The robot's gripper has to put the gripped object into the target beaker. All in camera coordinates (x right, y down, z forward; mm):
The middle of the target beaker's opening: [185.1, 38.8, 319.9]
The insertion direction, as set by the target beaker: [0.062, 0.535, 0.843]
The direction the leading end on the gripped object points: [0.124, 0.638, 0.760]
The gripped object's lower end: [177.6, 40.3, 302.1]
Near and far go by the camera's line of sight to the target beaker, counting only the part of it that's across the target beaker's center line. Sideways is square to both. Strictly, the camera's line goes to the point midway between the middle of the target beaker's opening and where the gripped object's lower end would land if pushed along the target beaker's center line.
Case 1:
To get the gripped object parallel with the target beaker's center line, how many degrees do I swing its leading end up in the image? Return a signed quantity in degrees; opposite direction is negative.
8
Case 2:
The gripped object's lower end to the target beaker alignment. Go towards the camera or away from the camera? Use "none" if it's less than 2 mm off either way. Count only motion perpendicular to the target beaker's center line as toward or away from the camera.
Away
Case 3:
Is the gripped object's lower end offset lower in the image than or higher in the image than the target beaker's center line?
Lower
